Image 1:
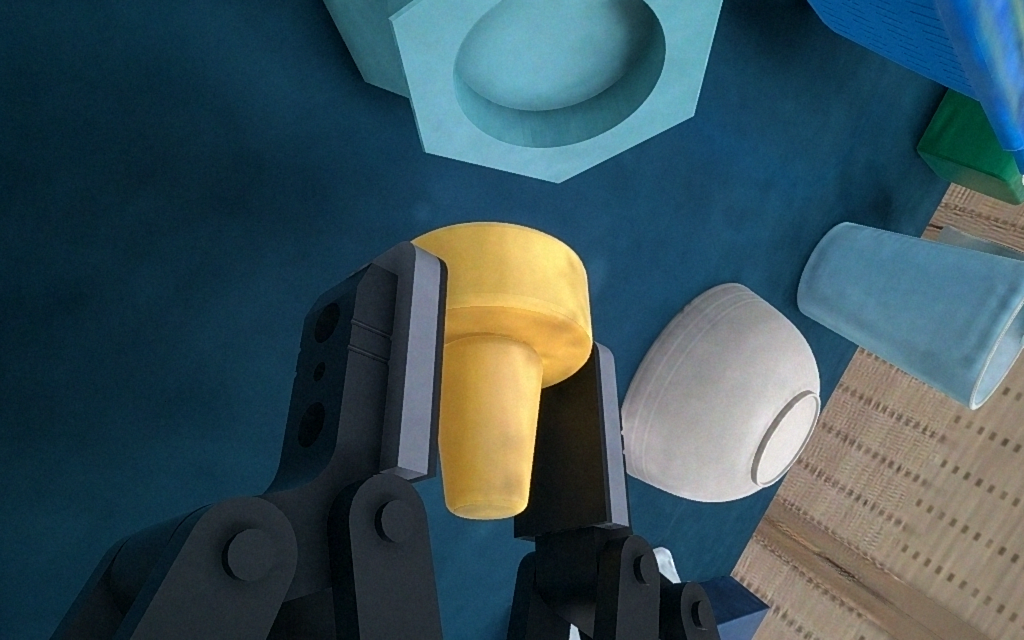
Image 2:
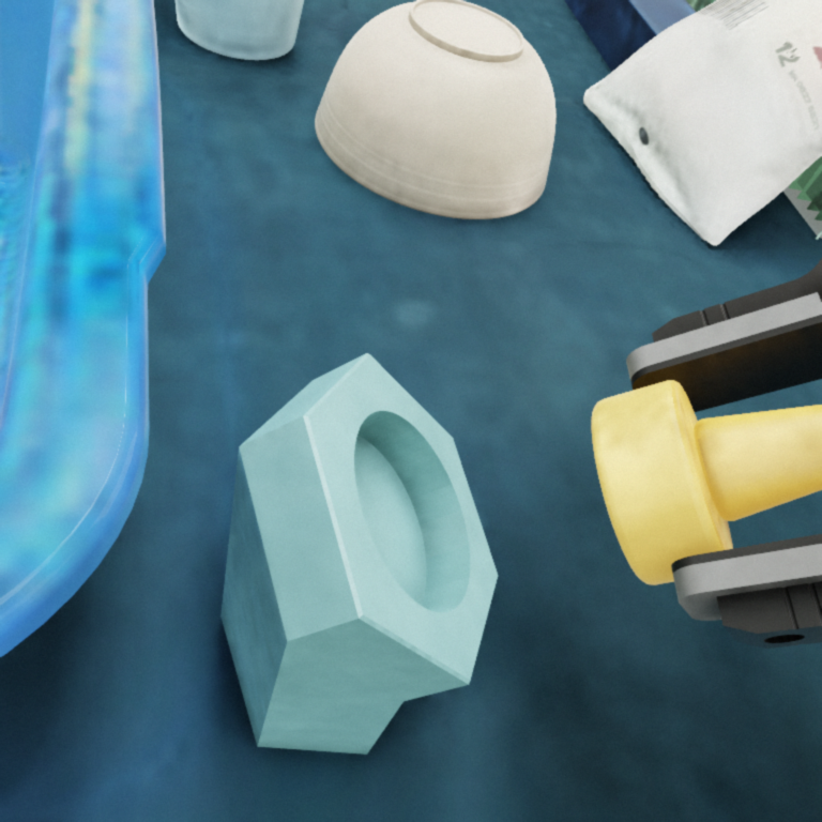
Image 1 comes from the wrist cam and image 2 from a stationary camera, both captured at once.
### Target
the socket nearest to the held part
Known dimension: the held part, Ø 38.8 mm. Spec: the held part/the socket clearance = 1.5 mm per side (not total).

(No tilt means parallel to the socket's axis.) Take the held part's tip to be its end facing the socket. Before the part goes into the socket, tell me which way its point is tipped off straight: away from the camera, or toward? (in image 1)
Away
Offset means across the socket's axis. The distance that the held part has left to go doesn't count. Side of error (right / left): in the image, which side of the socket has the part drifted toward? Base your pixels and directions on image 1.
Left
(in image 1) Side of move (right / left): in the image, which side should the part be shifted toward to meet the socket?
Right
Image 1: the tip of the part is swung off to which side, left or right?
right
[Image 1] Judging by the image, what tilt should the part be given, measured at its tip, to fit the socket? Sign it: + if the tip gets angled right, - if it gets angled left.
-5.5°
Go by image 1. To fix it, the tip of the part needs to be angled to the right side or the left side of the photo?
It needs to be angled to the left side.
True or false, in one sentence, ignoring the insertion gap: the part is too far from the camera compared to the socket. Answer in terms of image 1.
True, it is too far from the camera.
